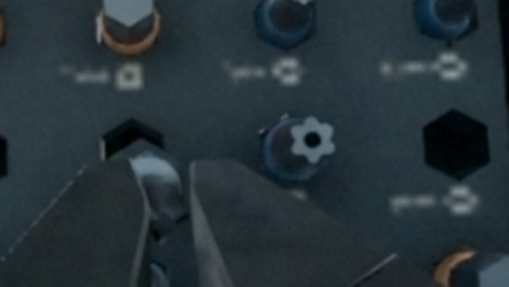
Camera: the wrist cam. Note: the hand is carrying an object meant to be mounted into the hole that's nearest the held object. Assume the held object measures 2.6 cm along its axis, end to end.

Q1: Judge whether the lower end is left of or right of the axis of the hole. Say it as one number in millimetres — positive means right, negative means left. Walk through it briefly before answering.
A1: Lower end at [141, 173], hole at [133, 152]
Gap along the axis ≈ 13.6 mm
Pushed straight in, it lands at [140, 180]
Its miss has a component of 7.0 px right
Scale that way ≈ 8.85 px/mm
Offset = 7.0 / 8.85 = 0.8 mm
=> 0.8
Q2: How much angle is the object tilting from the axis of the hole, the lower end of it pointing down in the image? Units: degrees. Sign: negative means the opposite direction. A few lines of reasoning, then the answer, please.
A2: Lower end at [141, 173]
20 mm back along its center line: [158, 210]
If it were straight, that would be at [142, 161]
The difference has a component of 49.2 px down in the image
At about 11.85 px/mm, that's 49.2 / 11.85 = 4.2 mm
Its top leans asin(4.2 / 20) = 12° that way, so its lower end points up in the image
=> -12
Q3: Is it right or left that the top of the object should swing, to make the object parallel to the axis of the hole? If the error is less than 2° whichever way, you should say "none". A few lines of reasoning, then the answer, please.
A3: Lower end at [141, 173]
20 mm back along its center line: [158, 210]
If it were straight, that would be at [142, 161]
The difference has a component of 14.4 px right
At about 11.83 px/mm, that's 14.4 / 11.83 = 1.2 mm
Its top leans asin(1.2 / 20) = 3° that way, so its lower end points left
=> Left
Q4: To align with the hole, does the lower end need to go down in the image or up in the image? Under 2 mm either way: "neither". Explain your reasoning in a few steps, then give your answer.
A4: Lower end at [141, 173], hole at [133, 152]
Gap along the axis ≈ 13.6 mm
Pushed straight in, it lands at [140, 180]
Its miss has a component of 27.1 px down in the image
Scale that way ≈ 8.85 px/mm
Offset = 27.1 / 8.85 = 3.1 mm
=> Up
